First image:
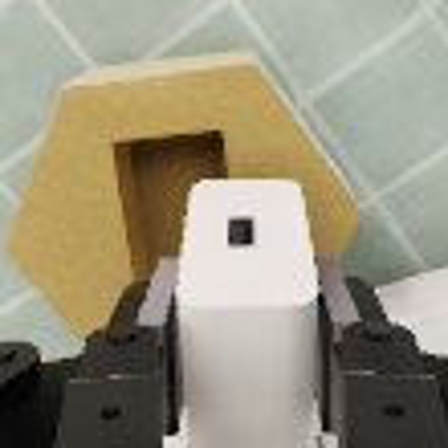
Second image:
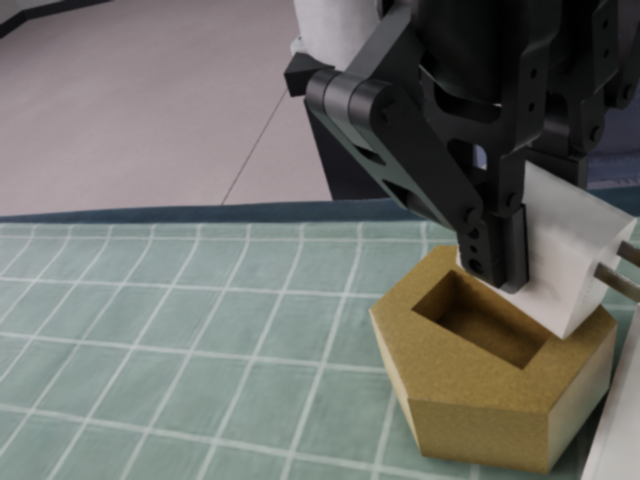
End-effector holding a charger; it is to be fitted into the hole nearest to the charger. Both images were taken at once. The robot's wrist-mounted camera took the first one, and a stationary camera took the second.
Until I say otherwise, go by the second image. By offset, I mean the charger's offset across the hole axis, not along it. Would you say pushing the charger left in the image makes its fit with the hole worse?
No
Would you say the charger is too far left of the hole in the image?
No
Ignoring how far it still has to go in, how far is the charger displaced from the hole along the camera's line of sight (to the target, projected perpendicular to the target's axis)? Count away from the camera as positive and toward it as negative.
+8.8 mm
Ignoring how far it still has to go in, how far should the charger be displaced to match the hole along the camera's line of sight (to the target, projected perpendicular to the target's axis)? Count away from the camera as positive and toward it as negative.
-8.8 mm
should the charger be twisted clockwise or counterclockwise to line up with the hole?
counterclockwise
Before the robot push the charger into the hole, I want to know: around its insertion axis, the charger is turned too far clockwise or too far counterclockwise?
Too far clockwise
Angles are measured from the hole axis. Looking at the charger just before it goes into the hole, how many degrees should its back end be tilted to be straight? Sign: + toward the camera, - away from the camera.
-7°
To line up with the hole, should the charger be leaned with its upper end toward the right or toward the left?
Its upper end should be leaned toward the left.
